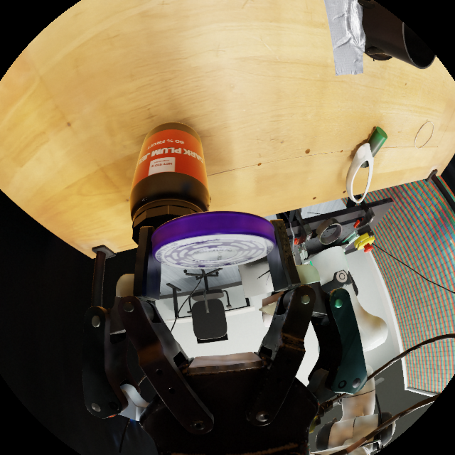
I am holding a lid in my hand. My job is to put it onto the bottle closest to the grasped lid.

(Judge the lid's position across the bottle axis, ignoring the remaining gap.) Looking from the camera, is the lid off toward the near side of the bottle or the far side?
Near side

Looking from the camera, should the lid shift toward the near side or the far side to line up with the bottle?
Far side

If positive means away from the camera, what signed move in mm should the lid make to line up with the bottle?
+35.9 mm

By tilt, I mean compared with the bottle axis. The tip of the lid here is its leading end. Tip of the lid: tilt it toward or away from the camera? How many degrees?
Away, 9°

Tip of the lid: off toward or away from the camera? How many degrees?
Toward, 9°

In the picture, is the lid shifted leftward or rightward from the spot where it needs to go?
It's shifted rightward.

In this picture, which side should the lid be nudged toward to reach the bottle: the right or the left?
It should be nudged toward the left.

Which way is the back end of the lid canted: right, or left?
It's canted left.

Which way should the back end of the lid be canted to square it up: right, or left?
It should be canted right.
